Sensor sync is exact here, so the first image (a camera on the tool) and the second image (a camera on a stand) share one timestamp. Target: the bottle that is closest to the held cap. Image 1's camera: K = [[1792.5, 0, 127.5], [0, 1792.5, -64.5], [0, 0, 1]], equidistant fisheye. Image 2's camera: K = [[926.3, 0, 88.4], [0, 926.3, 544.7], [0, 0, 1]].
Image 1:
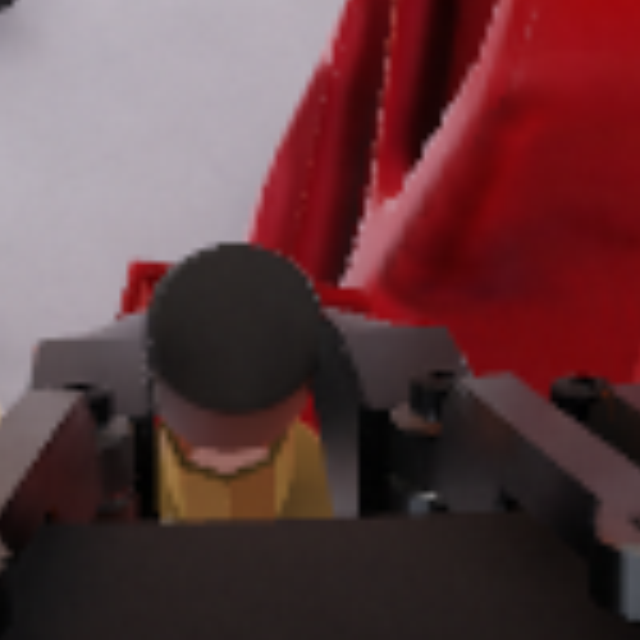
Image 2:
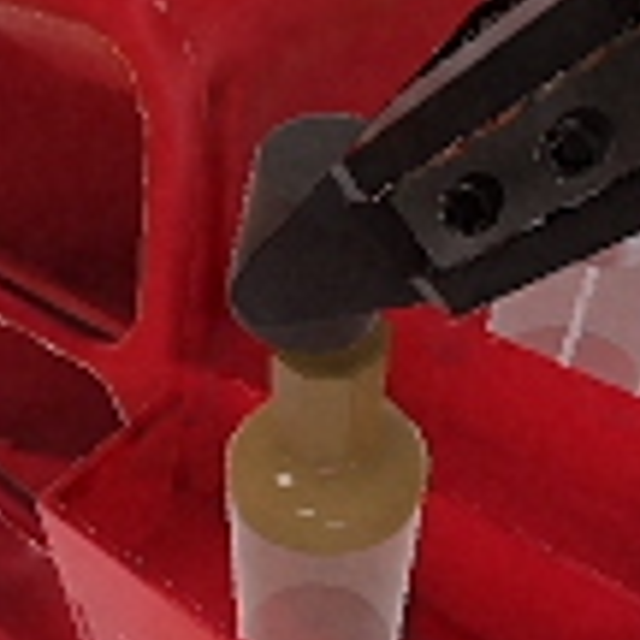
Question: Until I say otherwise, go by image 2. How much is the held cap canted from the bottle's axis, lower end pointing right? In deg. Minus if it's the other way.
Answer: -13
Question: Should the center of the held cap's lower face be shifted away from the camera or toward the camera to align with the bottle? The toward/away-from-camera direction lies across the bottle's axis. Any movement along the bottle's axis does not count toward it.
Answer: toward
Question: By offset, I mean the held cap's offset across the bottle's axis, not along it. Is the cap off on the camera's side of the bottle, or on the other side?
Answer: the other side
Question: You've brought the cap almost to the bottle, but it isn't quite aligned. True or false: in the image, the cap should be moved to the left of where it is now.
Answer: False
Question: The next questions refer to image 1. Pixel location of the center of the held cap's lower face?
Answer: [228, 373]
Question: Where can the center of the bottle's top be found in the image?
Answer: [225, 423]
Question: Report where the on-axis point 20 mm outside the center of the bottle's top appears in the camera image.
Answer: [220, 353]
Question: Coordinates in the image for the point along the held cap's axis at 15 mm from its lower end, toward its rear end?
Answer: [233, 343]
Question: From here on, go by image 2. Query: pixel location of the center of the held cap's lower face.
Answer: [300, 302]
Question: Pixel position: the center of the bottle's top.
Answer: [330, 339]
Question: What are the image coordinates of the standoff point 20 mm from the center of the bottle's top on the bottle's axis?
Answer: [335, 219]
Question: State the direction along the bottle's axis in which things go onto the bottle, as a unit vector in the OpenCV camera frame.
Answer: [0.17, 0.60, 0.79]
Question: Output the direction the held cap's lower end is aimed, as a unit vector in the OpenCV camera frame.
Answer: [-0.05, 0.53, 0.84]
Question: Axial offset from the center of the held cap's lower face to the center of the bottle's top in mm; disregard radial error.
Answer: 4 mm
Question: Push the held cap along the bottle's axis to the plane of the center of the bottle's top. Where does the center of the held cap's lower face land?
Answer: [299, 326]
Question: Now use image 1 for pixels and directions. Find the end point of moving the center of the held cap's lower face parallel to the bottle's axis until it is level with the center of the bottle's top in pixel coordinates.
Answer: [229, 388]
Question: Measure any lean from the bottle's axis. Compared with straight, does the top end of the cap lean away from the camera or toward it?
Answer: toward
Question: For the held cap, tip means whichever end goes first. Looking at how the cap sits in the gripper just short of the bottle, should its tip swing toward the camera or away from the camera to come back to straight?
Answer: Its tip should swing 13° toward the camera.
